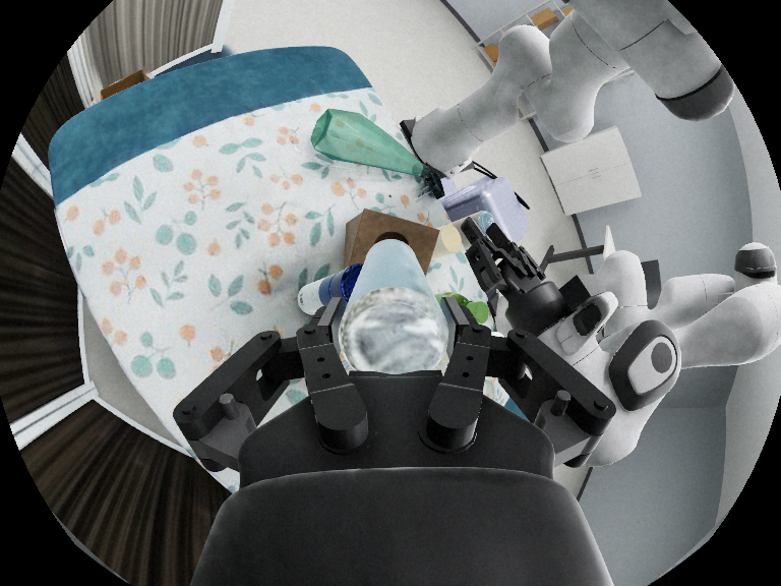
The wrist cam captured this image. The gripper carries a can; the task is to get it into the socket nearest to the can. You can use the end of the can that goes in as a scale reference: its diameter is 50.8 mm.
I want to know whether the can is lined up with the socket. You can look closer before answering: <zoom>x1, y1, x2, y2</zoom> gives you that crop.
<zoom>290, 190, 470, 370</zoom>
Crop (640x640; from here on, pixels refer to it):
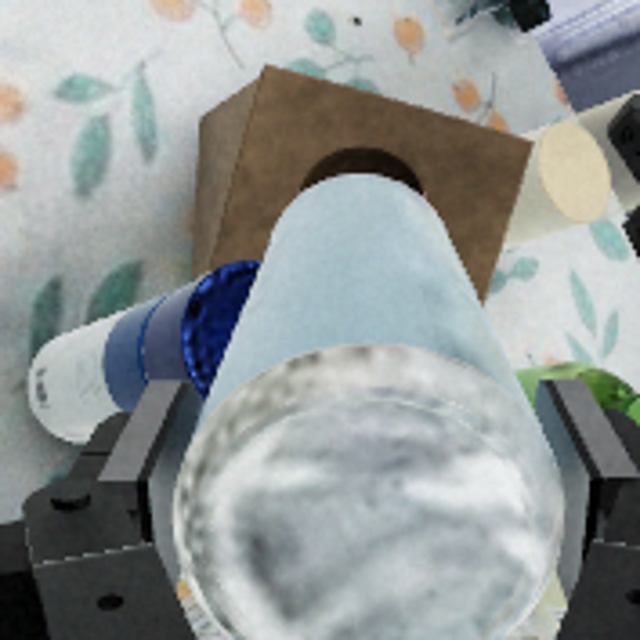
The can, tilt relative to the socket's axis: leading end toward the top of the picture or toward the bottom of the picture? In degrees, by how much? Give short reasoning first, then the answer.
Leading end at (359, 264)
50 mm back along its center line: (362, 320)
If it were straight, that would be at (359, 301)
The difference has a component of 18.9 px toward the bottom of the picture
At about 4.31 px/mm, that's 18.9 / 4.31 = 4.4 mm
Its rear end leans asin(4.4 / 50) = 5° that way, so its leading end points toward the top of the picture
So: Up, 5 degrees
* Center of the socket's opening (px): (361, 213)
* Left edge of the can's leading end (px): (267, 264)
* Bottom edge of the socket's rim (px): (361, 278)
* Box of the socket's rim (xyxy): [294, 146, 427, 278]
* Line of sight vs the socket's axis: 7 degrees
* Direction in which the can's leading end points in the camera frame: [-0.01, -0.35, 0.94]
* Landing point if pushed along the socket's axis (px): (359, 212)
